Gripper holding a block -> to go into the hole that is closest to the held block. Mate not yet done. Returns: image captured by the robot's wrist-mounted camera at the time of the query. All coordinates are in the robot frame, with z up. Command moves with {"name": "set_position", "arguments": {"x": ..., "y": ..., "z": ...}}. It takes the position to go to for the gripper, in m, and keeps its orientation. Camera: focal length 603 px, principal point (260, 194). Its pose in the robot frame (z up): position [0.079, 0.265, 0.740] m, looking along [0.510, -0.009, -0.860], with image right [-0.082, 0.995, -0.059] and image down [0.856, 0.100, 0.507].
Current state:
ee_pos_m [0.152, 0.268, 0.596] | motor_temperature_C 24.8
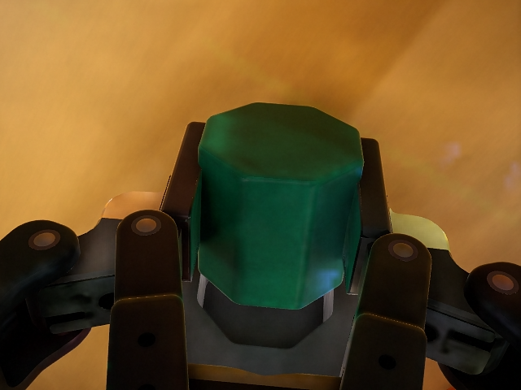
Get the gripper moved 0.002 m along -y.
{"name": "set_position", "arguments": {"x": 0.152, "y": 0.266, "z": 0.596}}
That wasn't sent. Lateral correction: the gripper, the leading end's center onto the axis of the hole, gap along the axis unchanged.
{"name": "set_position", "arguments": {"x": 0.152, "y": 0.268, "z": 0.596}}
